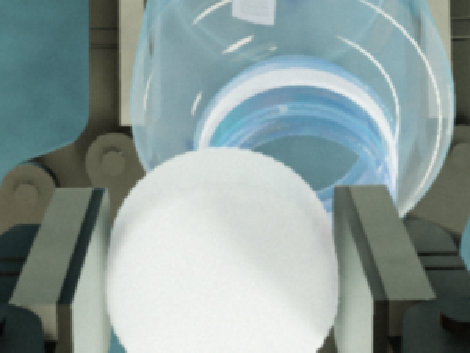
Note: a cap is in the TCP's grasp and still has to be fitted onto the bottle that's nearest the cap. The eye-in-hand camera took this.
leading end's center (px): [222, 252]
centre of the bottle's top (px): [300, 209]
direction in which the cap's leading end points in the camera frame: [0.00, -0.21, 0.98]
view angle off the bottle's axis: 32 degrees
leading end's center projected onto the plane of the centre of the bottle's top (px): [223, 218]
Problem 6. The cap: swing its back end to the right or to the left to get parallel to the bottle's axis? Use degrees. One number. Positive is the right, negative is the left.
-1
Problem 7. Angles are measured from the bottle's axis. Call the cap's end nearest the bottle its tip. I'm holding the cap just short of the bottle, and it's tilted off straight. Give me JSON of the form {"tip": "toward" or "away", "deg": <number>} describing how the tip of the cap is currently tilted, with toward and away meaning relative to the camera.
{"tip": "away", "deg": 8}
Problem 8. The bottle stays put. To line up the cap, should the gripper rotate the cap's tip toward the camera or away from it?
Rotate the tip 8° toward the camera.
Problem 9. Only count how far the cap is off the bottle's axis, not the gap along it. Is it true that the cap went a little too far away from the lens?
Yes
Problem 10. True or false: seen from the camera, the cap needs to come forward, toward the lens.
True
